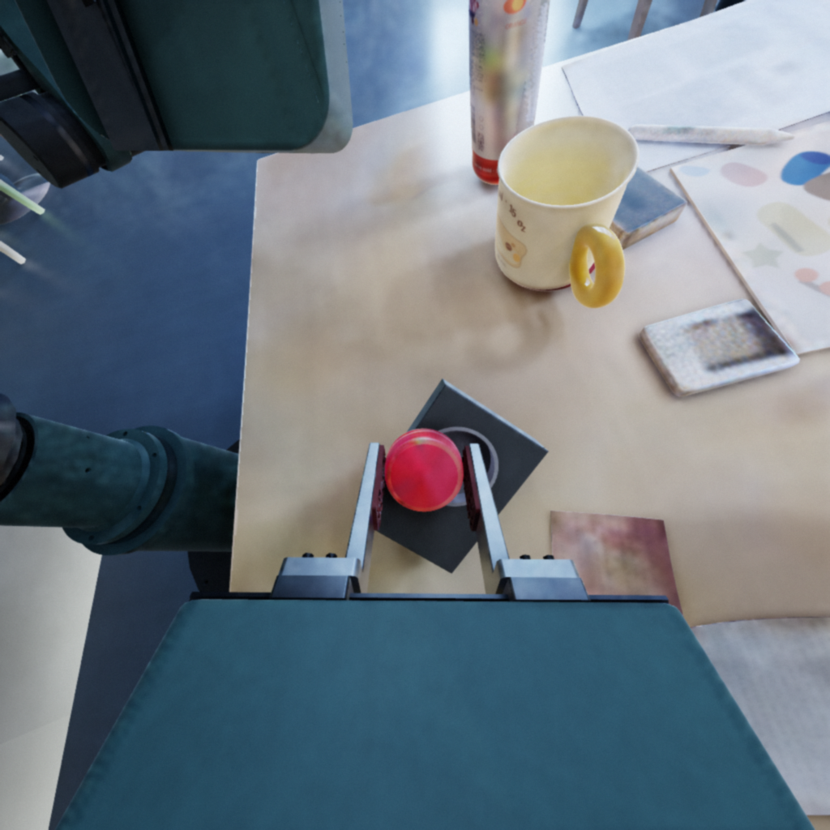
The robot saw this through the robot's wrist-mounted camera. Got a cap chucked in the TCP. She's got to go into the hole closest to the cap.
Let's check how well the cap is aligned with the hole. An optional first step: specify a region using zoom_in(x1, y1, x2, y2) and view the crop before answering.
zoom_in(290, 310, 510, 530)
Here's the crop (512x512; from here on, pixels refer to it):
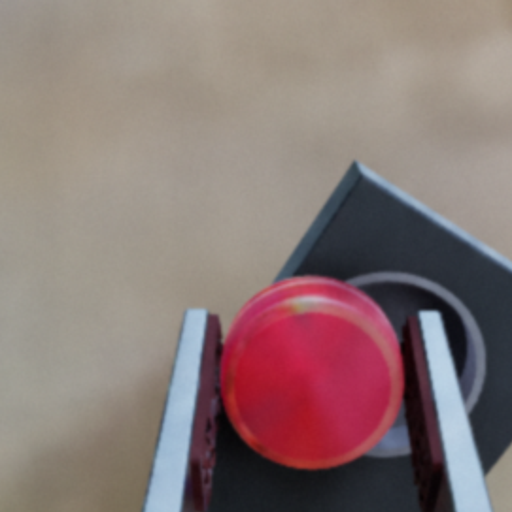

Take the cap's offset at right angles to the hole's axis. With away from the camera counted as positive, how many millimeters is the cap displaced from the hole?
-5 mm

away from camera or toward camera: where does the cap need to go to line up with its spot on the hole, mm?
away from camera, 5 mm

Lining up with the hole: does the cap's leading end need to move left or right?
Right

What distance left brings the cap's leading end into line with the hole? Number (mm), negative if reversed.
-17

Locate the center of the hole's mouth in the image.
(385, 367)

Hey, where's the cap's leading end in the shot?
(310, 360)

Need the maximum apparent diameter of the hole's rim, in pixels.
181 px

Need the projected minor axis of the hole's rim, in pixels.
166 px

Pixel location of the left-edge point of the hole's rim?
(296, 380)

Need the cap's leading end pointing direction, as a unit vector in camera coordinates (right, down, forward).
[0.01, -0.19, 0.98]

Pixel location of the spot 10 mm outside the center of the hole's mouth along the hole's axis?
(390, 385)

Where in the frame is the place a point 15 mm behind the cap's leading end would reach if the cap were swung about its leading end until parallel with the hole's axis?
(311, 387)

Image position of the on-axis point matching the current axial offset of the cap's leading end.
(386, 369)

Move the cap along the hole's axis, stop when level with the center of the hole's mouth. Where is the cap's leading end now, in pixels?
(310, 358)
